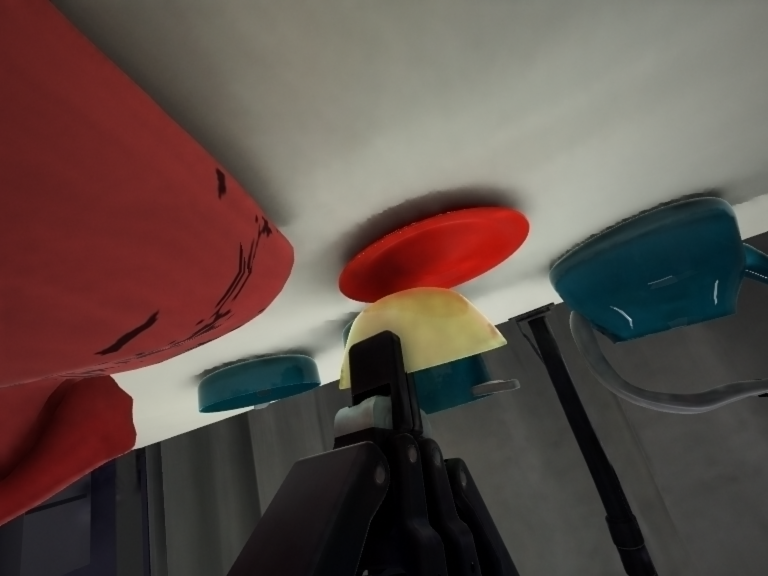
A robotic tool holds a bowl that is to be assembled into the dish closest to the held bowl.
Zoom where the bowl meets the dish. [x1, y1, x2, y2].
[220, 100, 670, 550]
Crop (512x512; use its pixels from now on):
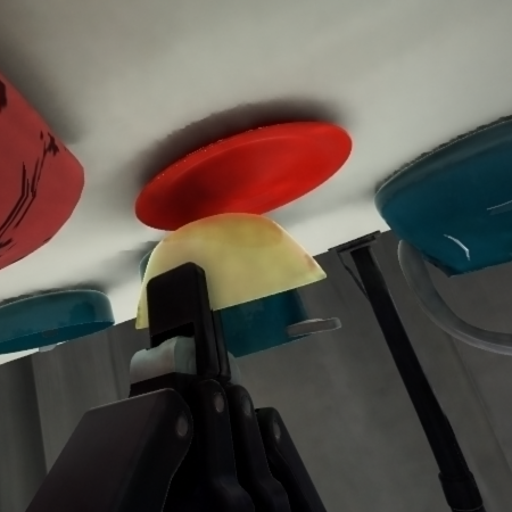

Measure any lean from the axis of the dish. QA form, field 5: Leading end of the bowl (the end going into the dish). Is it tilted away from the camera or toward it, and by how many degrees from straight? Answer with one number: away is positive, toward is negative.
-6°

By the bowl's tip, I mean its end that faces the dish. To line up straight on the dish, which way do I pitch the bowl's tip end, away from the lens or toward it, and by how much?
Away from the lens, 6°

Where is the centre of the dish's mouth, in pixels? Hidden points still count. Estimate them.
x=239, y=188

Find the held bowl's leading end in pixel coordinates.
x=206, y=223

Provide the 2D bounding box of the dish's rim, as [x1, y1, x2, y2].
[147, 135, 332, 226]

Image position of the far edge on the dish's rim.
x=244, y=215

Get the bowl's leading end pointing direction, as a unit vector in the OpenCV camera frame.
[-0.26, -0.94, 0.22]

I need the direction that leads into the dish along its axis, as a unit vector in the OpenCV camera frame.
[-0.26, -0.91, 0.32]

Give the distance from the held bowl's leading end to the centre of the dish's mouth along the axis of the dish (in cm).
1.13

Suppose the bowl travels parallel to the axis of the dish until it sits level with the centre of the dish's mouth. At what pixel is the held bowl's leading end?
x=199, y=200

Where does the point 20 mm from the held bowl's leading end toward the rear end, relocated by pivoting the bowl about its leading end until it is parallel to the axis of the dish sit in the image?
x=219, y=266

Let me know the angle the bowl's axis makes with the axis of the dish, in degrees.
6
